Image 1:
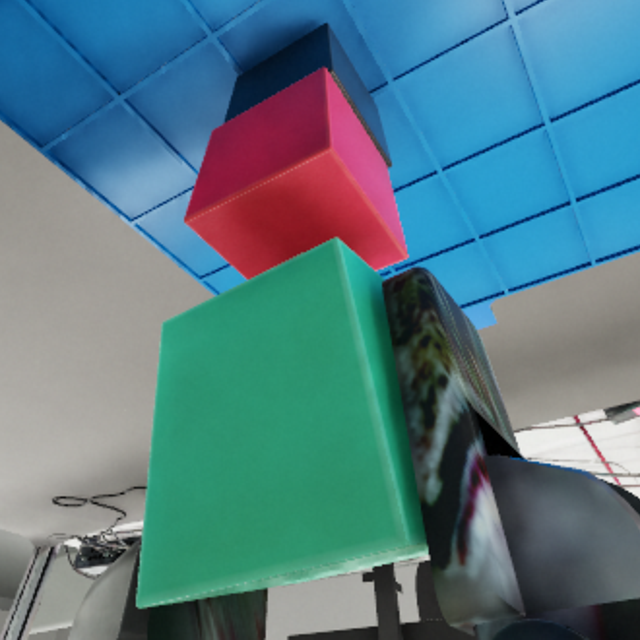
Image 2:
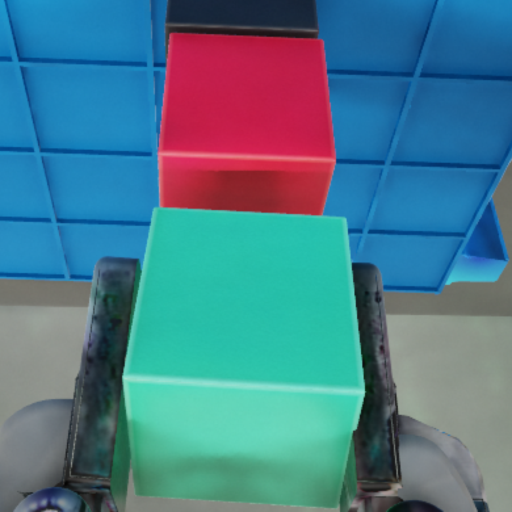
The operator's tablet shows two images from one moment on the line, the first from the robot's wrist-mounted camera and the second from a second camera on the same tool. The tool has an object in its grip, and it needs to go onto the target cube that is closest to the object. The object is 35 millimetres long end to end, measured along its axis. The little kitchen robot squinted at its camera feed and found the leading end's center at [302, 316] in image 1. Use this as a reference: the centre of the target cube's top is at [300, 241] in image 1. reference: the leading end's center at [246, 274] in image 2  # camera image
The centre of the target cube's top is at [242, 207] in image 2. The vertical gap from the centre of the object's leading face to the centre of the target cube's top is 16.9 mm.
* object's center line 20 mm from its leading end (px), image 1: [319, 439]
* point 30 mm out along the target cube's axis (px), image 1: [298, 381]
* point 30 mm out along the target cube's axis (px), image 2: [241, 344]
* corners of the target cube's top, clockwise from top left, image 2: [156, 152], [338, 160], [314, 253], [160, 248]
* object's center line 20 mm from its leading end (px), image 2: [242, 365]
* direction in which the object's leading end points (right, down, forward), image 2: [0.05, -0.59, 0.81]
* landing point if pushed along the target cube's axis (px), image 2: [245, 202]
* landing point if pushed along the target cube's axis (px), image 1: [302, 247]
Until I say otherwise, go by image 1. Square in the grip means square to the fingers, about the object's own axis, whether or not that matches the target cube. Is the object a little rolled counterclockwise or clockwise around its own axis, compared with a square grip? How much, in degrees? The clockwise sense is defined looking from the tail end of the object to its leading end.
clockwise, 1°
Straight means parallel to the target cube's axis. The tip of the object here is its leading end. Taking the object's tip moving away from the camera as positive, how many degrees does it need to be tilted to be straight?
8°
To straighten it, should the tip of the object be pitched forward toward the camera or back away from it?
The tip should be pitched back away from the camera.
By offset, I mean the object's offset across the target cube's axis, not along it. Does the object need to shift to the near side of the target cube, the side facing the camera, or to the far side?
near
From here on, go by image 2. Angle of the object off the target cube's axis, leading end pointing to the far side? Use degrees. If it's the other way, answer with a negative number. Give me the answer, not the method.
+11
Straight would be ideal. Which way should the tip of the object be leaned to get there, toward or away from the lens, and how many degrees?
Toward the lens, 11°
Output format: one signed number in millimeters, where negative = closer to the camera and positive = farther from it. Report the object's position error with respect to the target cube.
-2.0
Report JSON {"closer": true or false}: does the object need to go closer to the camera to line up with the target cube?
{"closer": false}
